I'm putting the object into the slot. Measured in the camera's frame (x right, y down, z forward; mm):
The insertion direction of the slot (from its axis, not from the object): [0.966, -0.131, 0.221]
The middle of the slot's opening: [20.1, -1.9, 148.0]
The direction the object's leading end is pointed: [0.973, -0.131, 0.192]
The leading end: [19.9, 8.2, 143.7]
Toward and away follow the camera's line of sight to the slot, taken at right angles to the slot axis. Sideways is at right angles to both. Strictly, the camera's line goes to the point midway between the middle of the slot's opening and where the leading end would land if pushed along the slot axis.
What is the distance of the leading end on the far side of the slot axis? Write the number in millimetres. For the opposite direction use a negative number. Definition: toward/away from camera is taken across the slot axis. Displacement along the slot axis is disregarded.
-3
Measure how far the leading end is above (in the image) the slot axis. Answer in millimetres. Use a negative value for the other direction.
-10
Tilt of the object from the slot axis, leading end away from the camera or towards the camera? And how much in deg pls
towards, 2°
